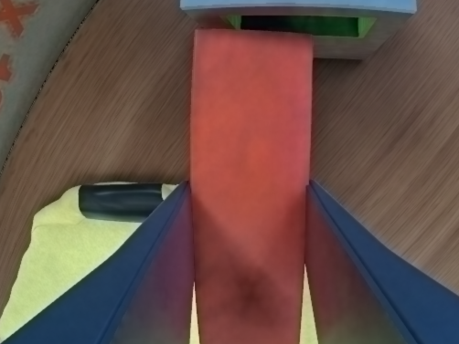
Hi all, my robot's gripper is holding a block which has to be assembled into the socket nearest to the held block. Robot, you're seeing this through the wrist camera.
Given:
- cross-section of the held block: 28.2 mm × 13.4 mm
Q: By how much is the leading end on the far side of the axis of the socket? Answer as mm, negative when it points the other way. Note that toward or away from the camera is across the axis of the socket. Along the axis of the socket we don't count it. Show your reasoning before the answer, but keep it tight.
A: Leading end at (253, 36), socket at (298, 26)
Gap along the axis ≈ 2.8 mm
Pushed straight in, it lands at (253, 26)
Its miss has a component of 1.2 px away from the camera
Scale that way ≈ 1.06 px/mm
Offset = 1.2 / 1.06 = 1.1 mm
Answer: +1.1
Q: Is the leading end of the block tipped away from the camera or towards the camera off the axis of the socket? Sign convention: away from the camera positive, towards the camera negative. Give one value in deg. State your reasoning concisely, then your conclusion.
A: If it were straight, the block would be seen about 76° from end-on
It's seen about 76° from end-on
Its back end leans 76 - 76 = 0°
Answer: 0
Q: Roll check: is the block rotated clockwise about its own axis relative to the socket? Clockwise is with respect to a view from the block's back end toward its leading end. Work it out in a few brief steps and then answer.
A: Across its leading end, its midline runs from (197, 34) to (307, 39)
Matched to the socket, that would run from (199, 37) to (308, 37)
So it's rolled about 13° clockwise
Answer: yes
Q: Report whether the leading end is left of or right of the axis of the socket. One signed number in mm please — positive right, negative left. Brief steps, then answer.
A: Leading end at (253, 36), socket at (298, 26)
Gap along the axis ≈ 2.8 mm
Pushed straight in, it lands at (253, 26)
Its miss has a component of 45.2 px left
Scale that way ≈ 3.97 px/mm
Offset = 45.2 / 3.97 = 11.4 mm
Answer: -11.4
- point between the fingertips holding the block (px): (244, 189)
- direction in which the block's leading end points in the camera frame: [0.03, -1.00, -0.06]
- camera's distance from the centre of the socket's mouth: 8.4 cm
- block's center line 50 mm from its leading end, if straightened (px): (248, 230)
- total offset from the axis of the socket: 11.5 mm
